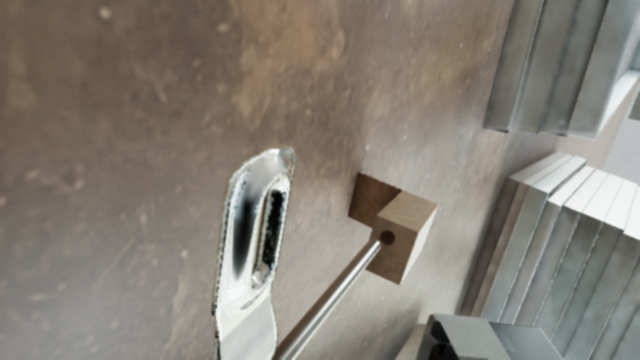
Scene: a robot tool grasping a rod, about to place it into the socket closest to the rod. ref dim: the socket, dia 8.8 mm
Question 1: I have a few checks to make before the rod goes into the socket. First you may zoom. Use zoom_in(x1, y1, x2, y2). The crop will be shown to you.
zoom_in(320, 190, 420, 290)
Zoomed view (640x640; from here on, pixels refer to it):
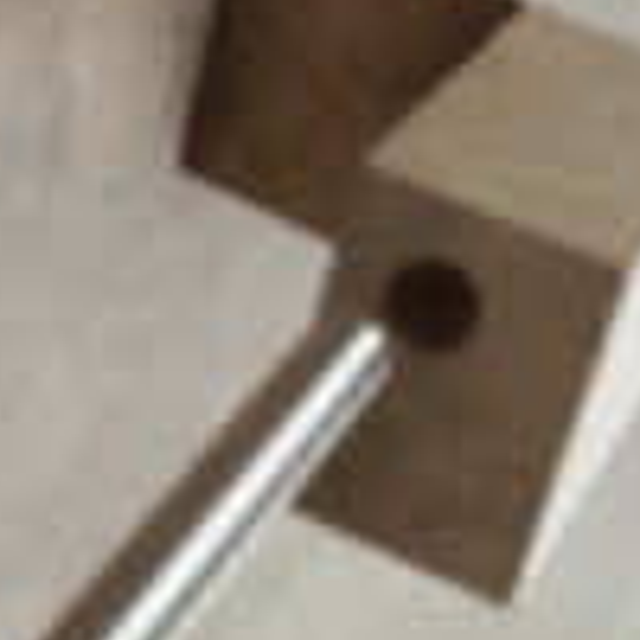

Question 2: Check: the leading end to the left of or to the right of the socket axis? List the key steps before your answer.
Leading end at (350, 348), socket at (432, 305)
Gap along the axis ≈ 16.4 mm
Pushed straight in, it lands at (407, 284)
Its miss has a component of 25.6 px left
Scale that way ≈ 11.17 px/mm
Offset = 25.6 / 11.17 = 2.3 mm
Final answer: left

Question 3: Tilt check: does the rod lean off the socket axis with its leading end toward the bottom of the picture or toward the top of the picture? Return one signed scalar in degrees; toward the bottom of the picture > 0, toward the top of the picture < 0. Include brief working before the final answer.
Leading end at (350, 348)
30 mm back along its center line: (224, 502)
If it were straight, that would be at (225, 486)
The difference has a component of 16.7 px toward the bottom of the picture
At about 12.51 px/mm, that's 16.7 / 12.51 = 1.3 mm
Its back end leans asin(1.3 / 30) = 2° that way, so its leading end points toward the top of the picture
Final answer: -2

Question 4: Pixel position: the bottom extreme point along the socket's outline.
(430, 352)

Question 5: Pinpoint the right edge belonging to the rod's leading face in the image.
(393, 355)

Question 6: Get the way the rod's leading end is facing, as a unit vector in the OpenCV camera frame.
[0.41, -0.26, 0.87]
